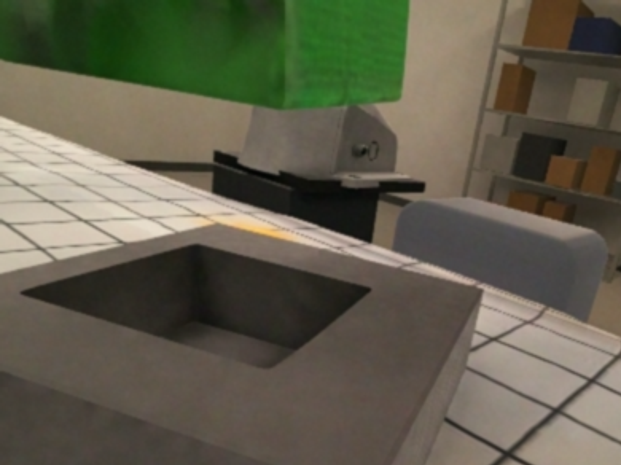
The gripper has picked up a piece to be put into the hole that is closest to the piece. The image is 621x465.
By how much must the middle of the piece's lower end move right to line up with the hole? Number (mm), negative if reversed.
0.6

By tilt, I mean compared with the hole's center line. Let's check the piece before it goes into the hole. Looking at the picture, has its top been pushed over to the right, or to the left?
Left

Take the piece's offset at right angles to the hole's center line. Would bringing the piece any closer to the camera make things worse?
Yes

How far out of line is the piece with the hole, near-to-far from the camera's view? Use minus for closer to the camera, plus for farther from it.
-9.3 mm

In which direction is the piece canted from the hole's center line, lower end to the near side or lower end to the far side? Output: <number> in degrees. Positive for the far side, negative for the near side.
4

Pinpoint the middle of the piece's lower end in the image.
(232, 85)

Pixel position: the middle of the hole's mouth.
(224, 290)

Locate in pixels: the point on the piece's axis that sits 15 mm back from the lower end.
(232, 12)

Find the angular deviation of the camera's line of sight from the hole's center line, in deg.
69 degrees

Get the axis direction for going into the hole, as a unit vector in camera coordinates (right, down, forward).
[-0.17, 0.92, 0.34]

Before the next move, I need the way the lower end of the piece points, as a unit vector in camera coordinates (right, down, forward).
[-0.13, 0.90, 0.42]

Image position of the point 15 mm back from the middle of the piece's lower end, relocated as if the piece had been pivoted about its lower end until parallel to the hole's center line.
(236, 13)

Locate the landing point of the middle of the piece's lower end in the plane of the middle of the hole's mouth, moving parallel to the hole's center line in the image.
(221, 302)

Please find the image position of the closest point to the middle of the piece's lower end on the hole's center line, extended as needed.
(235, 85)

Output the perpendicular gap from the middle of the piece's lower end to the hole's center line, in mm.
9.3 mm
